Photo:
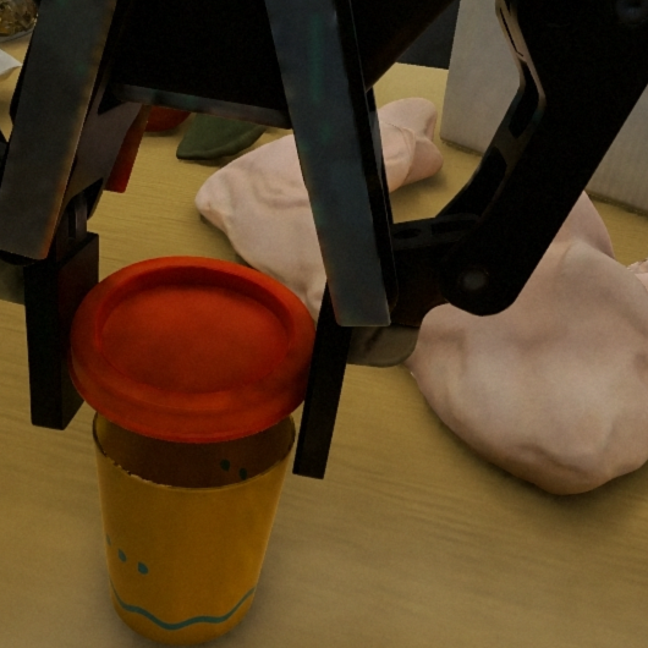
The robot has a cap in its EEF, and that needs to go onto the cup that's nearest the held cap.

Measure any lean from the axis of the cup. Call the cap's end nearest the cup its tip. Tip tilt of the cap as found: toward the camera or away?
As found, the tip is tilted 9° away from the camera.
